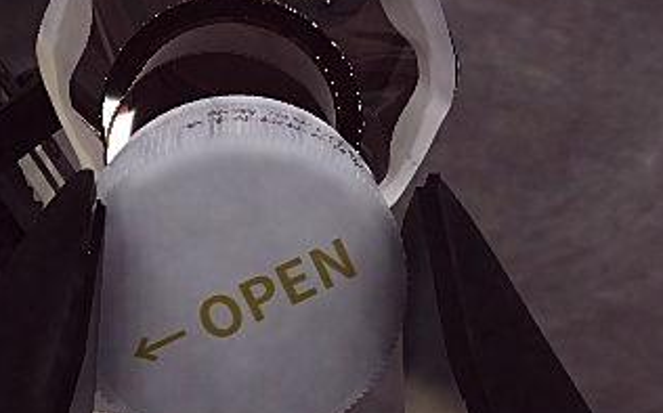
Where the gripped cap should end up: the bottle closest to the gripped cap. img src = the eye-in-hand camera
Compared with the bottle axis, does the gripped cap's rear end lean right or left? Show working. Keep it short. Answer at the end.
Leading end at x=236, y=238
10 mm back along its center line: x=239, y=278
If it were straight, that would be at x=227, y=286
The difference has a component of 10.0 px right
At about 11.0 px/mm, that's 10.0 / 11.0 = 0.9 mm
Its rear end leans asin(0.9 / 10) = 5° that way, so its leading end points left
Answer: right
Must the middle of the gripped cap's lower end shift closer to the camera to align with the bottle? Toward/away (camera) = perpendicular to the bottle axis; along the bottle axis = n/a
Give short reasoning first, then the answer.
Leading end at x=236, y=238, bottle at x=220, y=164
Gap along the axis ≈ 5.4 mm
Pushed straight on, it lands at x=240, y=216
Its miss has a component of 47.2 px farther from the camera
Scale that way ≈ 8.79 px/mm
Offset = 47.2 / 8.79 = 5.4 mm
Answer: yes
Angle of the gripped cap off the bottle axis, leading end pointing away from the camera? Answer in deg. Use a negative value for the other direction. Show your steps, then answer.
If it were straight, the gripped cap would be seen about 26° from end-on
It's seen about 21° from end-on
Its rear end leans 26 - 21 = 5° closer to the camera, so its leading end points farther from the camera
Answer: 5
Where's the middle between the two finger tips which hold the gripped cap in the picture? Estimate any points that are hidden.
x=242, y=214
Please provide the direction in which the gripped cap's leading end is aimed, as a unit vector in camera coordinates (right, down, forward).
[-0.14, -0.19, 0.97]
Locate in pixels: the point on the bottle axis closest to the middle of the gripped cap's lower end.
x=215, y=183
